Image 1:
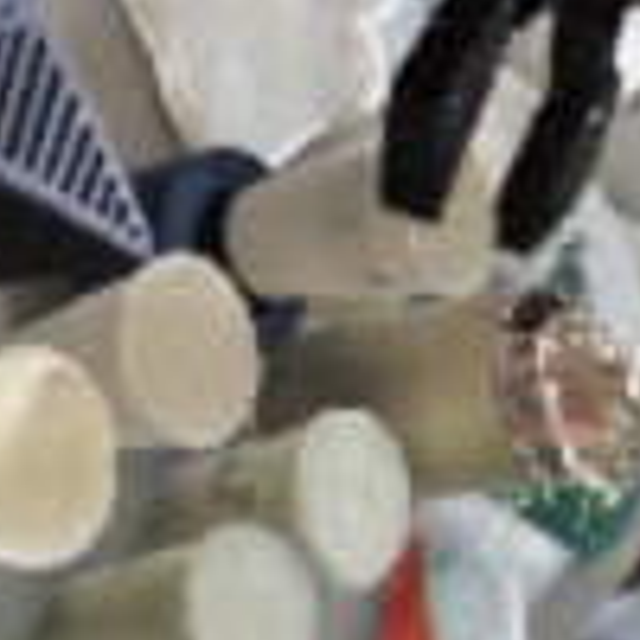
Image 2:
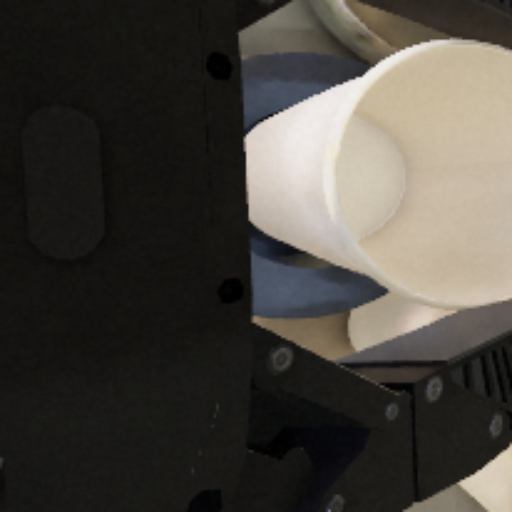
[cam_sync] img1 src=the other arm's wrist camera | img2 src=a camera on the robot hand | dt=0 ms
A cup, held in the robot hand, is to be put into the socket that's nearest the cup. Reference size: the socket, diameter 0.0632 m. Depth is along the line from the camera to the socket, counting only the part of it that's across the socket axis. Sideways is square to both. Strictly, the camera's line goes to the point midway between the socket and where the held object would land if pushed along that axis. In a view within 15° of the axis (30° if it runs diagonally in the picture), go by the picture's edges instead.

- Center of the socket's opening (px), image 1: (240, 252)
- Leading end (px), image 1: (260, 242)
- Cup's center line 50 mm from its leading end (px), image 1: (352, 223)
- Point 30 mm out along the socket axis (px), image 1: (291, 240)
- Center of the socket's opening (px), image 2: (326, 187)
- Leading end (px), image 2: (323, 177)
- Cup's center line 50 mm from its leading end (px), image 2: (396, 176)
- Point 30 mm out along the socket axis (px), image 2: (367, 192)
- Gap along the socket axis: 8.2 mm
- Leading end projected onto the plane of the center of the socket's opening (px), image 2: (312, 176)
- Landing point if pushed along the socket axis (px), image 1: (246, 245)
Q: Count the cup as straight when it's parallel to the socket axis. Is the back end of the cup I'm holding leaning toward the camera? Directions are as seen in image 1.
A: No.
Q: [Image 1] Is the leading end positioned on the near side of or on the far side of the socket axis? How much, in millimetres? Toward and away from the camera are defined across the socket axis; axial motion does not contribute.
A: Far side, 5.4 mm
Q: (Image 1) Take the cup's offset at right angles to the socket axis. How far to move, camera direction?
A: 5.4 mm toward the camera.
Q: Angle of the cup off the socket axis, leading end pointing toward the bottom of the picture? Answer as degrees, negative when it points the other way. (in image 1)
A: -1
